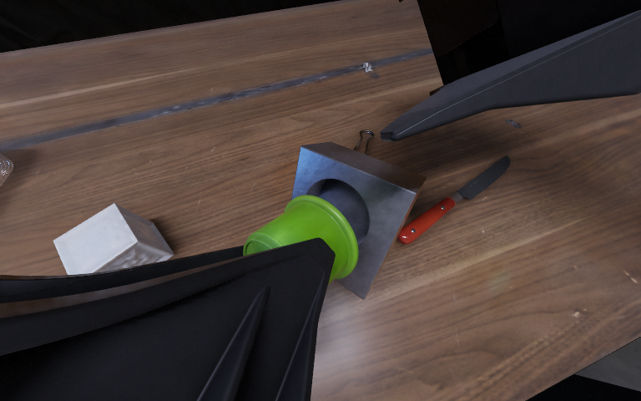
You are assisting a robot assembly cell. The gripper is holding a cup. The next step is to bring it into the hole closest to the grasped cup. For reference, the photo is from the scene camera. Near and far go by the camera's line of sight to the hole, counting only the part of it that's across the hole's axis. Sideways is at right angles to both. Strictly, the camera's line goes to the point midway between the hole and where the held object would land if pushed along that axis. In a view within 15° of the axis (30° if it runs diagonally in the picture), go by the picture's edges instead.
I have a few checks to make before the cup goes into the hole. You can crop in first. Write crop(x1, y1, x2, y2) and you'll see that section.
crop(240, 110, 450, 320)
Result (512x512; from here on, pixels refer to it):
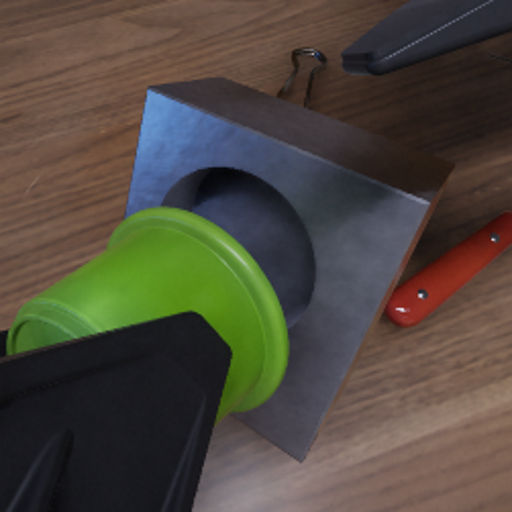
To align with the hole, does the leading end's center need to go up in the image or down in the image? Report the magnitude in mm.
5.3 mm up
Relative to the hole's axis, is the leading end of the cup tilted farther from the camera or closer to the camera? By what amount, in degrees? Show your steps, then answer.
If it were straight, the cup would be seen about 44° from end-on
It's seen about 50° from end-on
Its back end leans 50 - 44 = 6° farther from the camera, so its leading end points closer to the camera
Answer: 6 degrees closer
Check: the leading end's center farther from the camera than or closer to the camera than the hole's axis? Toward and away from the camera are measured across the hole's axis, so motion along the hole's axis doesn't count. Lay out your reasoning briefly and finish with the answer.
Leading end at [190, 310], hole at [227, 256]
Gap along the axis ≈ 32.7 mm
Pushed straight in, it lands at [254, 259]
Its miss has a component of 19.6 px closer to the camera
Scale that way ≈ 2.87 px/mm
Offset = 19.6 / 2.87 = 6.8 mm
Answer: Closer
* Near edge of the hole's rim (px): [293, 207]
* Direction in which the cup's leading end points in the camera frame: [0.60, -0.36, 0.72]
